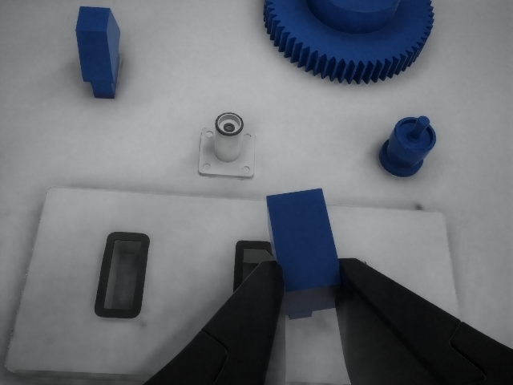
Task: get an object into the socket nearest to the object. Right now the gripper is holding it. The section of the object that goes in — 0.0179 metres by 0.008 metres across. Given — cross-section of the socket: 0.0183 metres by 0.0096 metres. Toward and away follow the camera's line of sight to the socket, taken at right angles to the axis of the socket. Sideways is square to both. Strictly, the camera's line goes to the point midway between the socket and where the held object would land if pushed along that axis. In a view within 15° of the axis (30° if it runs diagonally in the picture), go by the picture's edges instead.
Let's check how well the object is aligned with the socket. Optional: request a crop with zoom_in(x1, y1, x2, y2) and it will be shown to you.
zoom_in(210, 190, 400, 380)
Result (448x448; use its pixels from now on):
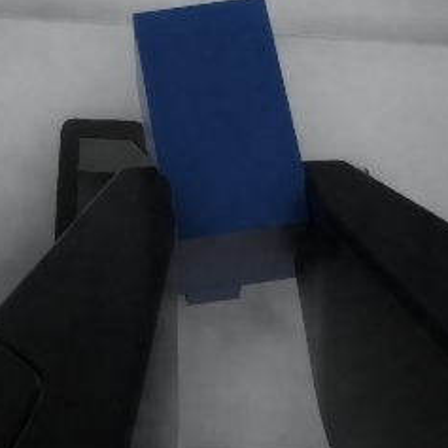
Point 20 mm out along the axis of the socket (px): (137, 149)
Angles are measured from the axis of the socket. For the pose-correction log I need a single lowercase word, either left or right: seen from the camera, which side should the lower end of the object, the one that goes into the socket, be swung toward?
left
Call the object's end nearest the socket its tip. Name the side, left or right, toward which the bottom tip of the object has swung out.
right
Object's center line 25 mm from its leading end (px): (219, 122)
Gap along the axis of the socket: 13.3 mm
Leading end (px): (210, 216)
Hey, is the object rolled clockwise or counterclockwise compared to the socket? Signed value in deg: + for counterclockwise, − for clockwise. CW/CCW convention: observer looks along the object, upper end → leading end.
8.1
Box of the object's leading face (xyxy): [161, 136, 256, 305]
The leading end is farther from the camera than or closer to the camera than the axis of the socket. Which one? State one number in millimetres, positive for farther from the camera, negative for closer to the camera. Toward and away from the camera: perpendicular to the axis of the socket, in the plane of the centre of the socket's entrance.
-1.2
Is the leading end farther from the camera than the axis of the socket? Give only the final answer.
No
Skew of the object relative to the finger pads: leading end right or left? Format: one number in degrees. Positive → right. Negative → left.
1.4
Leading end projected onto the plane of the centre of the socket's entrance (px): (192, 253)
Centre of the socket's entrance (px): (118, 213)
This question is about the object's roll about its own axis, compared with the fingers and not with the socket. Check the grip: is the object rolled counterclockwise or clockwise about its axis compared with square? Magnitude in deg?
Counterclockwise, 6.0°
